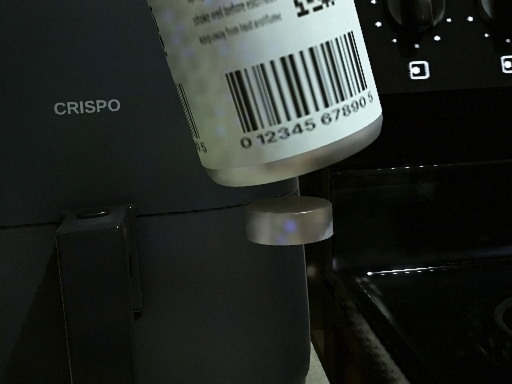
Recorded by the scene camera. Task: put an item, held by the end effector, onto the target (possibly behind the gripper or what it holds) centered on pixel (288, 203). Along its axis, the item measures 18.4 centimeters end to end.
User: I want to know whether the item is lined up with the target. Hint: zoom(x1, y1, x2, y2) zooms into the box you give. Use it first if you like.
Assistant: zoom(170, 0, 470, 300)
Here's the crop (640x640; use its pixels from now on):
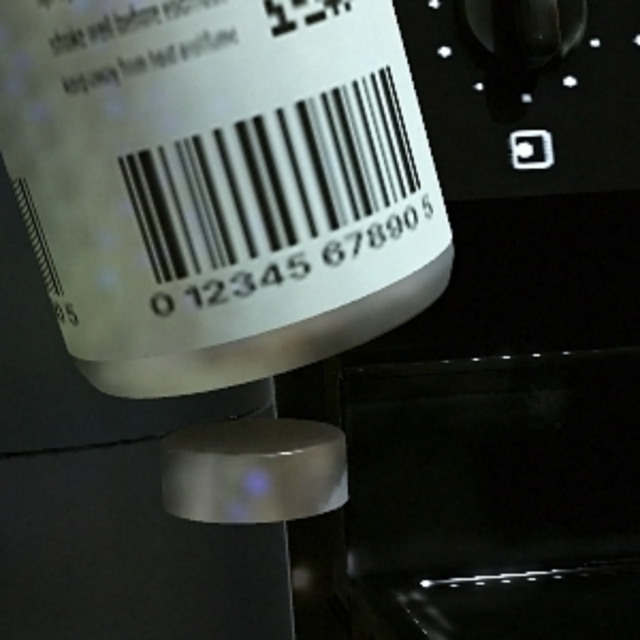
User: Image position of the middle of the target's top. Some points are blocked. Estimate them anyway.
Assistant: (252, 433)
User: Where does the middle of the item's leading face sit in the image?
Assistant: (268, 329)
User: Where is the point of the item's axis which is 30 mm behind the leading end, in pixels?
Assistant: (204, 112)
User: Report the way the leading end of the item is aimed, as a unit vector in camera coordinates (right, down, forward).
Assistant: [0.29, 0.92, 0.26]
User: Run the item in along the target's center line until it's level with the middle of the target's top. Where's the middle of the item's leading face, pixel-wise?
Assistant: (274, 440)
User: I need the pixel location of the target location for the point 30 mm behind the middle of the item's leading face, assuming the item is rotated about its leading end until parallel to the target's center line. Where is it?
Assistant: (257, 101)
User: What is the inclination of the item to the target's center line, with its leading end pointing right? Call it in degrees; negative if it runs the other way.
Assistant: +13
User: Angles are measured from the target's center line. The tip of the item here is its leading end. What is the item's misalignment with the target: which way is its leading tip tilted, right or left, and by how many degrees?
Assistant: Right, 13 degrees
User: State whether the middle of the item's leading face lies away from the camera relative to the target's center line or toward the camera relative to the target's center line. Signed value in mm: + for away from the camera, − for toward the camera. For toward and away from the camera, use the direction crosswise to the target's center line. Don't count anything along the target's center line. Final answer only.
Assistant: -5.3
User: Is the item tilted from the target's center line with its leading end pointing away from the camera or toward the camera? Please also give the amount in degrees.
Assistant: Away, 7 deg
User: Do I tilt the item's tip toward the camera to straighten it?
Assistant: Yes.
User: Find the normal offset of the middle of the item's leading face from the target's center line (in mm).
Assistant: 6.1 mm
